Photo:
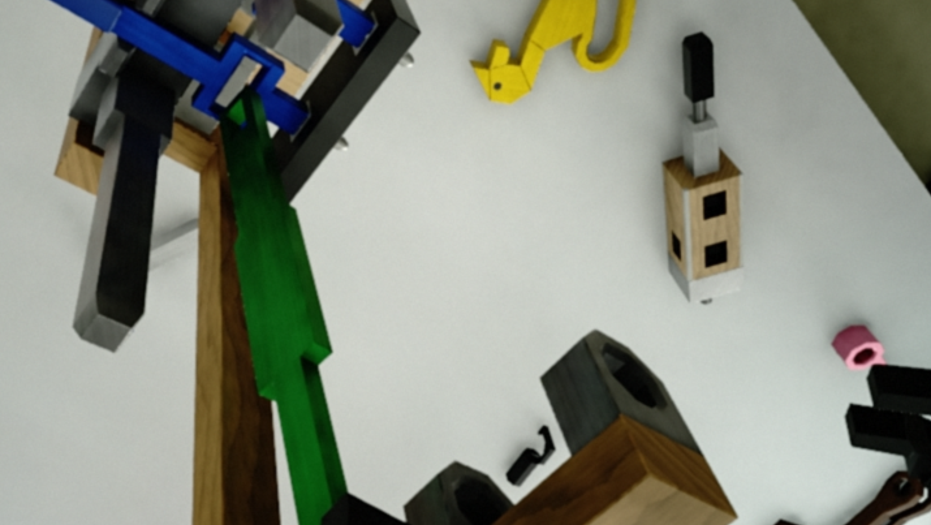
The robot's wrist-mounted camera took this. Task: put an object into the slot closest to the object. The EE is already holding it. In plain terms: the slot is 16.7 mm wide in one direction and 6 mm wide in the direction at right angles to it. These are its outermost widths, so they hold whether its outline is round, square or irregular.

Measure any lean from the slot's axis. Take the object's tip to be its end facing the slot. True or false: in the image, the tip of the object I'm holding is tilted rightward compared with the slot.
False
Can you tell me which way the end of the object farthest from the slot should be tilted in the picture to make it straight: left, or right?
Left
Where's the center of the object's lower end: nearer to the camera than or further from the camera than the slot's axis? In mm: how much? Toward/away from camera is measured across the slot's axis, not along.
Further, 2.4 mm
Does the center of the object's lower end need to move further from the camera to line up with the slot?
No
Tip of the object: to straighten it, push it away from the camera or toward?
Away
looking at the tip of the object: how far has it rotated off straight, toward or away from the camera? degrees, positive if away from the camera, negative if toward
-3°
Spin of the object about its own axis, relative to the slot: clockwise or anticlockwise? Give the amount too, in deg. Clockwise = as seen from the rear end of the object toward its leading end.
Clockwise, 7°
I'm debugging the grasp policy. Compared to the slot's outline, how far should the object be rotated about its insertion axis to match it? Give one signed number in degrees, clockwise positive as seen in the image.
-7°
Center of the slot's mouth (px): (238, 88)
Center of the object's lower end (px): (237, 98)
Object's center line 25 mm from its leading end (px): (248, 149)
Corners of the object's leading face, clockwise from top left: (245, 81), (254, 88), (230, 115), (221, 109)
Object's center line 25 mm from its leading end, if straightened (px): (240, 144)
